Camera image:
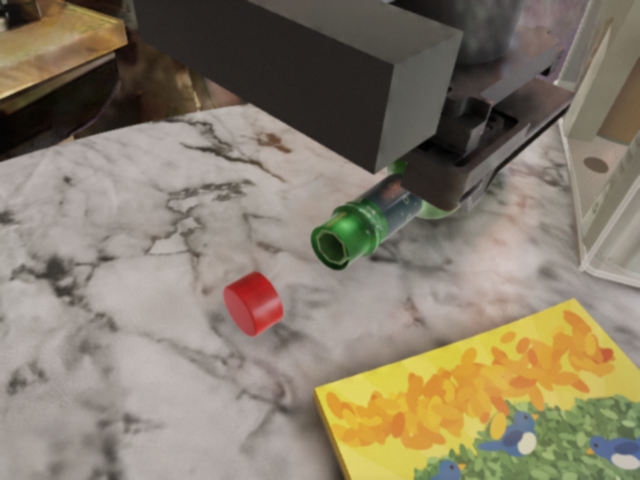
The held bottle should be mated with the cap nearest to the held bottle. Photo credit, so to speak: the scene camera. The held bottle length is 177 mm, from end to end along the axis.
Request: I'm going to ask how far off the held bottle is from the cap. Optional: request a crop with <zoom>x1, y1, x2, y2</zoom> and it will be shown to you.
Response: <zoom>170, 160, 490, 480</zoom>
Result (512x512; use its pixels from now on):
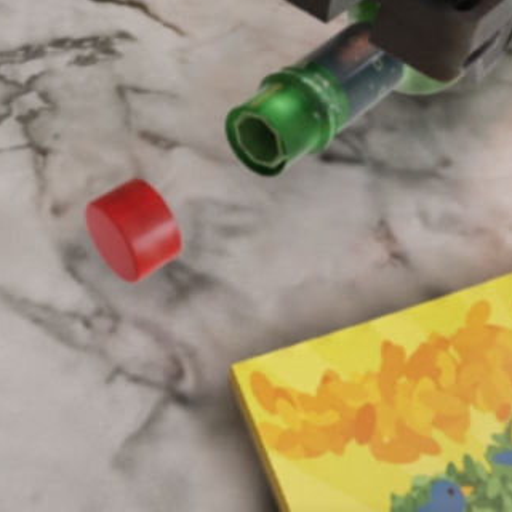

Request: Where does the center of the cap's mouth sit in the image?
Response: (153, 217)

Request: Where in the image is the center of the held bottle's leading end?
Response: (254, 142)

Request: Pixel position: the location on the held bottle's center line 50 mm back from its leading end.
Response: (355, 68)

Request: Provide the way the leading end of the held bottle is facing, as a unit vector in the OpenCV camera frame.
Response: [-0.65, 0.46, -0.60]

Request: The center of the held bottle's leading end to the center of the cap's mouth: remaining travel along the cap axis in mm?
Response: 36 mm

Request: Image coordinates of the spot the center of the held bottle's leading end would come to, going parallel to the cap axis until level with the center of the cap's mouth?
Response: (153, 202)

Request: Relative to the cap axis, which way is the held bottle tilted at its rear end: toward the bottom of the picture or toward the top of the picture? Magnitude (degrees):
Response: up, 4.3 degrees

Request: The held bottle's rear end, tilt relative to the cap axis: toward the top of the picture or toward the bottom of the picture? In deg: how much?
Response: up, 4.3 degrees

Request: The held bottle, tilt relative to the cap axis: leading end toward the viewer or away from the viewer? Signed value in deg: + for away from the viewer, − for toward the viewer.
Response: -5.3

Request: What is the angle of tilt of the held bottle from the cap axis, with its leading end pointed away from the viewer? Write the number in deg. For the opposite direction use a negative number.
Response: -5.3

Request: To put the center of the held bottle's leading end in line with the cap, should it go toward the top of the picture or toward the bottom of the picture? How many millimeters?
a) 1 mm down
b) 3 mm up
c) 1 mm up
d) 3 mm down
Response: d

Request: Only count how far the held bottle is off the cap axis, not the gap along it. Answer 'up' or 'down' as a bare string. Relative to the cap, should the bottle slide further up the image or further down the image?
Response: down

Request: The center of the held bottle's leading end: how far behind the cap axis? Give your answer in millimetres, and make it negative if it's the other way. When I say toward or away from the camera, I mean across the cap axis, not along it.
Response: -5

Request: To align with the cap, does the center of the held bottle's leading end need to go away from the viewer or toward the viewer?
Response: away
